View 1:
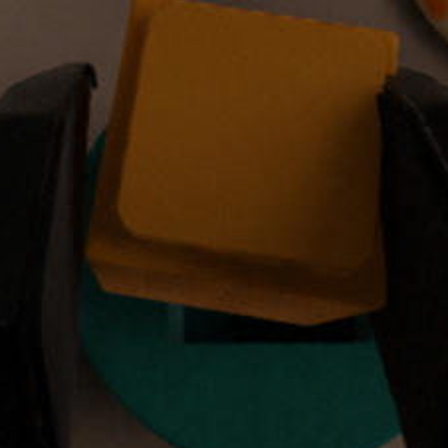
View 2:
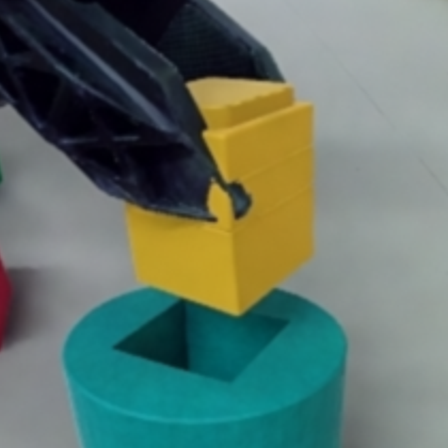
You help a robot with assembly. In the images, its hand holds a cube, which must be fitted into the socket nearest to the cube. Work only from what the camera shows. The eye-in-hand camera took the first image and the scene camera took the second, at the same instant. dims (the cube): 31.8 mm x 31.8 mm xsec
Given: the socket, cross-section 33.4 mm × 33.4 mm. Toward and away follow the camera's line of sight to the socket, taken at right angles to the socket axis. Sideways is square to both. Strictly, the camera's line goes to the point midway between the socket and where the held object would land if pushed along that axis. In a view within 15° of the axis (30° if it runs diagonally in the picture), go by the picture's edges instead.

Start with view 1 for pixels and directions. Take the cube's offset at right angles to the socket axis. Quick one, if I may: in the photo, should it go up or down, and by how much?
Down, 3.2 mm
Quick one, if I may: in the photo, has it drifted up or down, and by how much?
Up, 3.2 mm
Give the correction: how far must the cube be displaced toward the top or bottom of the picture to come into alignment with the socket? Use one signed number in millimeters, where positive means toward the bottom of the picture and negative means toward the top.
+3.2 mm
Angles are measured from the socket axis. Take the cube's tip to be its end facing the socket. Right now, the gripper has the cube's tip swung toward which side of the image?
Left
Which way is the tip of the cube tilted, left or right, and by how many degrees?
Left, 8.6 degrees
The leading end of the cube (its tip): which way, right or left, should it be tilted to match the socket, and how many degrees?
Right, 8.6°
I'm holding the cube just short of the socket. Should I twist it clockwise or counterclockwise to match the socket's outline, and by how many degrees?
Counterclockwise, 9.2 degrees.
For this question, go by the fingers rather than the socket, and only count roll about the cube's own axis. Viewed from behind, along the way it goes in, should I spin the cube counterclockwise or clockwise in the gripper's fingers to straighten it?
counterclockwise
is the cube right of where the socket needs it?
no
